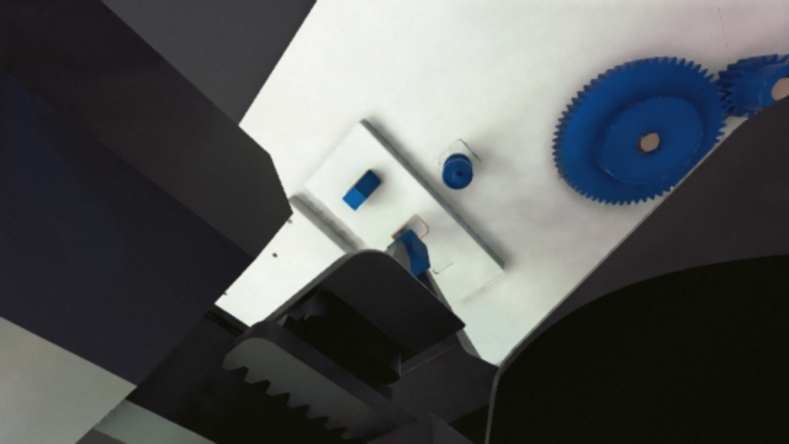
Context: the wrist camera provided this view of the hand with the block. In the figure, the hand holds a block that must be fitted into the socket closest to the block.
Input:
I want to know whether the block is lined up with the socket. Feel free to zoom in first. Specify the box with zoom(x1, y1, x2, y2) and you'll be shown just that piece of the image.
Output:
zoom(350, 150, 480, 280)
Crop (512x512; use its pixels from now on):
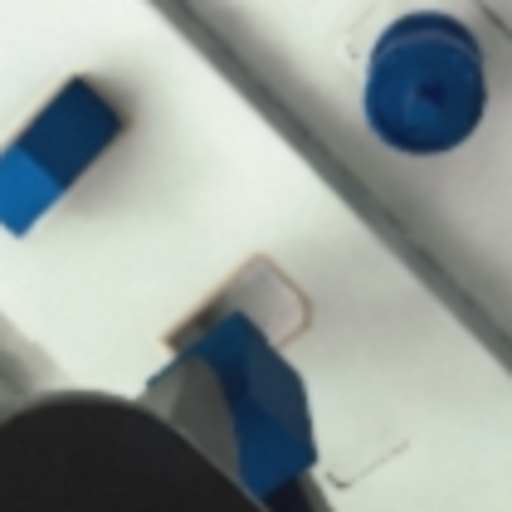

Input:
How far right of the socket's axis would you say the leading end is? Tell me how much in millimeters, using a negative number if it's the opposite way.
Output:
-2.2

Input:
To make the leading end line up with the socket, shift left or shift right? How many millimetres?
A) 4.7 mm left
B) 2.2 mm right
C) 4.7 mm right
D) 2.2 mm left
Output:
B

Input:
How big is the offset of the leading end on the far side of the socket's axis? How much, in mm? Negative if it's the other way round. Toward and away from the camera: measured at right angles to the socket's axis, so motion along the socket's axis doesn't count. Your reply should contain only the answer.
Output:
-1.2

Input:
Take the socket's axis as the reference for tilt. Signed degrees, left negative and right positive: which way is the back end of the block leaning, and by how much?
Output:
+9°

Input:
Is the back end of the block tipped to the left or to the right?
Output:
right
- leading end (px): (211, 364)
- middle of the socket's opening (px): (238, 329)
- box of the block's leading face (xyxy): [150, 308, 267, 409]
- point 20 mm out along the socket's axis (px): (218, 399)
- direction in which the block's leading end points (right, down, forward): [0.02, -0.45, 0.89]
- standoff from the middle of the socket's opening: 14.0 mm
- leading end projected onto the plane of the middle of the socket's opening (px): (225, 317)
